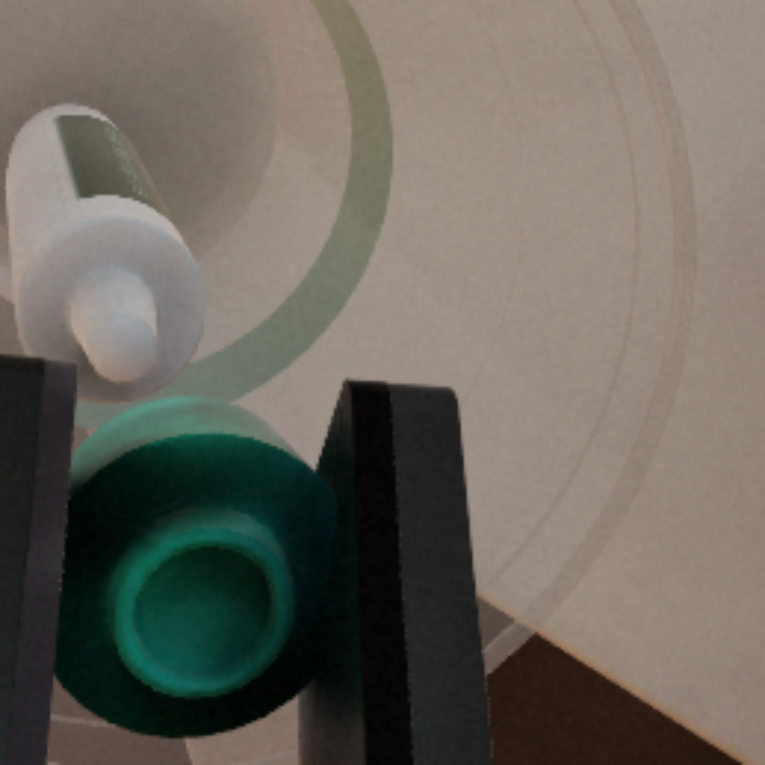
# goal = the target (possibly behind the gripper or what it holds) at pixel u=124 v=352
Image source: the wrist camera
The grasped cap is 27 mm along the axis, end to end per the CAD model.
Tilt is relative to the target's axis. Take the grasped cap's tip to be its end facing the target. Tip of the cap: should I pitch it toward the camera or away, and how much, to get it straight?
Toward, 7°

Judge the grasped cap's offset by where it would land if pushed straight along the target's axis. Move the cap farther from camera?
No

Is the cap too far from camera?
Yes

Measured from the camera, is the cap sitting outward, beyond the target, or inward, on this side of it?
Outward
